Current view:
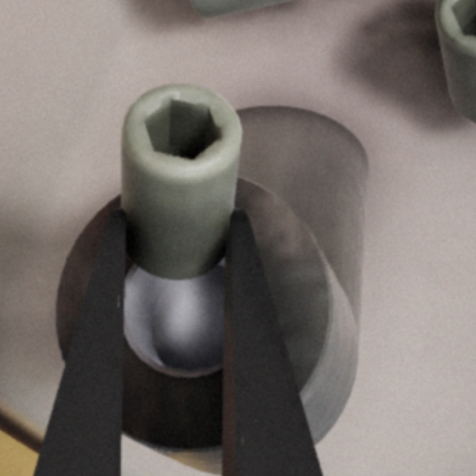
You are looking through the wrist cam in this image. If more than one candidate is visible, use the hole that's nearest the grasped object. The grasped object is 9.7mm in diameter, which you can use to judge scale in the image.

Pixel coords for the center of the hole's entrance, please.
(188, 304)
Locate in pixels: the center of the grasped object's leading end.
(175, 236)
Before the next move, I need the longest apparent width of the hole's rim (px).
133 px
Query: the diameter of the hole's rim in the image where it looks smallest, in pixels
127 px
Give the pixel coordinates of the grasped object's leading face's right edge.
(230, 240)
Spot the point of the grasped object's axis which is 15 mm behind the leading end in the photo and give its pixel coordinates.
(181, 137)
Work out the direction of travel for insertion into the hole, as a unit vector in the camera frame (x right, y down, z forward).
[0.29, 0.38, 0.88]
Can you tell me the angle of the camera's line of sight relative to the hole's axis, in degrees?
17°
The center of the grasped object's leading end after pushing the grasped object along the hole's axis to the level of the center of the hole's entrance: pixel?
(191, 254)
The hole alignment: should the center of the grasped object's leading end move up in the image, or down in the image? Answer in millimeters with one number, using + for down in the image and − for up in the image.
4.7
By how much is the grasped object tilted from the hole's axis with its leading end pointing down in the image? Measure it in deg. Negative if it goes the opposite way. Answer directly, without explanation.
17
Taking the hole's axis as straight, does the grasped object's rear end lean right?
Yes
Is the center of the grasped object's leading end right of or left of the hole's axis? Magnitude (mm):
Right, 0.4 mm
